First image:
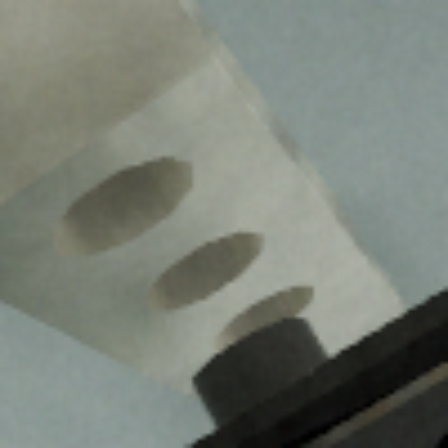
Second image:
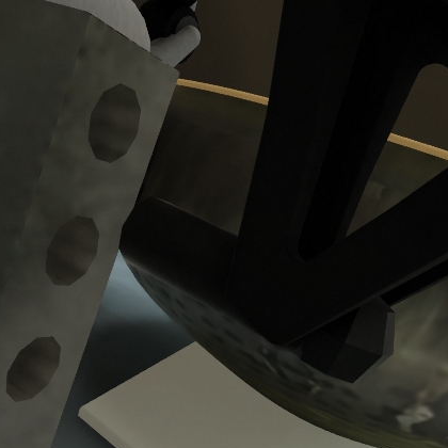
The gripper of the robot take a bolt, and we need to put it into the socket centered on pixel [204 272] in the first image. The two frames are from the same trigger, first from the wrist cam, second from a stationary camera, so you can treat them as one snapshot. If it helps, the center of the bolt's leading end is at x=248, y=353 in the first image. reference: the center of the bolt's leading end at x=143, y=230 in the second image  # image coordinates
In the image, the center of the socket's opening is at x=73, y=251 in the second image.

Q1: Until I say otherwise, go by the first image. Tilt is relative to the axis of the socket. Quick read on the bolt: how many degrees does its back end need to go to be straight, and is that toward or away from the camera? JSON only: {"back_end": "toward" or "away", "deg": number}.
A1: {"back_end": "toward", "deg": 3}

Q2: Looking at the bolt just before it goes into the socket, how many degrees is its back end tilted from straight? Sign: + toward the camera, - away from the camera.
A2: -3°

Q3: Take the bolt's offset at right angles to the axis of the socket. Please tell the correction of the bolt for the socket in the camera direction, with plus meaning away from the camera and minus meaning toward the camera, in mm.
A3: +11.1 mm
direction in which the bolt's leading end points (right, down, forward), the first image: [-0.51, -0.82, 0.28]
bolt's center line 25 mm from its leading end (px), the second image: x=236, y=277
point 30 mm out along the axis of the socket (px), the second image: x=176, y=302
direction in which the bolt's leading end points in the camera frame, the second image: [-0.79, -0.43, 0.44]
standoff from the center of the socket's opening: 15.6 mm
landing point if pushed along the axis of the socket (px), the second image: x=90, y=206
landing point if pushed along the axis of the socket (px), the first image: x=184, y=247

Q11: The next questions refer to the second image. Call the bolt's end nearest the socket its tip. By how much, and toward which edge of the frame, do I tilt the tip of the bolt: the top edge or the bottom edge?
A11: 3° toward the bottom edge

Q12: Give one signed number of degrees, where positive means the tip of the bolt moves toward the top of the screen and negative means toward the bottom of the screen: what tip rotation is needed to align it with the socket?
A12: -3

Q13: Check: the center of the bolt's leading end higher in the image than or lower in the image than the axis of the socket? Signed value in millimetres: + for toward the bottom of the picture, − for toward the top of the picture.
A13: -11.1
